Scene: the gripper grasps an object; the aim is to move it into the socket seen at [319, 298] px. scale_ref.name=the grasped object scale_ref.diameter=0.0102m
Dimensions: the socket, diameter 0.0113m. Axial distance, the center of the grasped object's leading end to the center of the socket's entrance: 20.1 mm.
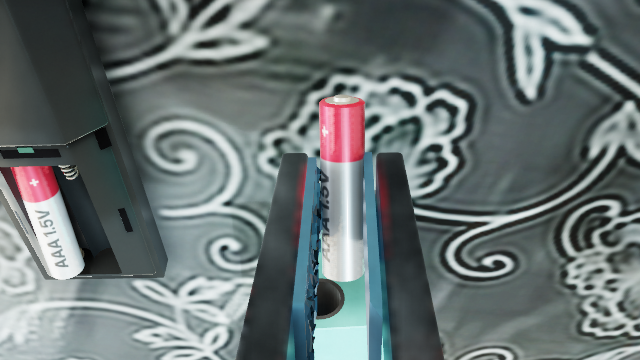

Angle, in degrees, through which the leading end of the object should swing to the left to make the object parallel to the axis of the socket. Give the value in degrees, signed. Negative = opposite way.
-1
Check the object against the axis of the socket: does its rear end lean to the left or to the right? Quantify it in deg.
1° right
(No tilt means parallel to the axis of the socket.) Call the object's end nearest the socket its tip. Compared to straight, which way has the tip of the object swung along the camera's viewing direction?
Toward the camera
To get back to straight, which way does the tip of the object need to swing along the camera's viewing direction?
Away from the camera
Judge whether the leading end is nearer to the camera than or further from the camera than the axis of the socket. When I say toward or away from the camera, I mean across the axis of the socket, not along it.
nearer
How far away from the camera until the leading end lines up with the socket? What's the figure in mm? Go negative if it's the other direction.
7.1
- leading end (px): (343, 273)
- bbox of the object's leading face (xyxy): [322, 264, 364, 284]
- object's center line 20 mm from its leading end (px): (342, 197)
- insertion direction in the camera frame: [0.04, 0.71, 0.71]
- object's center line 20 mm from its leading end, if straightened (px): (342, 219)
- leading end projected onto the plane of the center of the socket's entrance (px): (344, 319)
